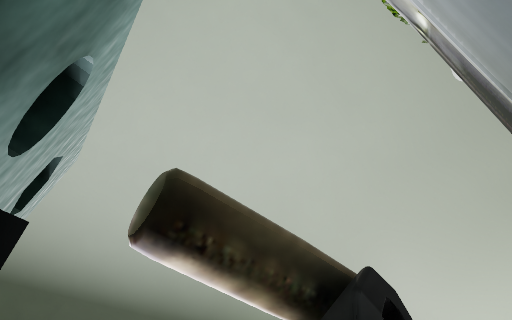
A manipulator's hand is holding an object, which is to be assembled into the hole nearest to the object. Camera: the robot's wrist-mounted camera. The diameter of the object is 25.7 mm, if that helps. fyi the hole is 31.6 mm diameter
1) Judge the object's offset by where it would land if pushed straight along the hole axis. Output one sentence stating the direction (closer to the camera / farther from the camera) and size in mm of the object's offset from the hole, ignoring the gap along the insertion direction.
The object is 2.2 mm farther from the camera.
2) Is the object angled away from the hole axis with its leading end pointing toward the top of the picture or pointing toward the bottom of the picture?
down
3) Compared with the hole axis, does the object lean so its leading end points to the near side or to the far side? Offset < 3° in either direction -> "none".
near side
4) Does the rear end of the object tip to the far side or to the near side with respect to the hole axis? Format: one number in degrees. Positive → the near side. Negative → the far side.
-6
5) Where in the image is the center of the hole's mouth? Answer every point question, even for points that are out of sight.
(53, 106)
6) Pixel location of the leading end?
(147, 202)
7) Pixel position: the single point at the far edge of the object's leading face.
(141, 198)
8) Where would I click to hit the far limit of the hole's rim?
(63, 115)
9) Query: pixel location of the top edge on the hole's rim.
(93, 58)
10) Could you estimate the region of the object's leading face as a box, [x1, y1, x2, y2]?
[124, 166, 170, 241]
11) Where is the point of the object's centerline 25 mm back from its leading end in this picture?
(220, 241)
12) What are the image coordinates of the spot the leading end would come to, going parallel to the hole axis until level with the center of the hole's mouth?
(36, 131)
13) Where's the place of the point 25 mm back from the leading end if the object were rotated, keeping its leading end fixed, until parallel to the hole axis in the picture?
(219, 249)
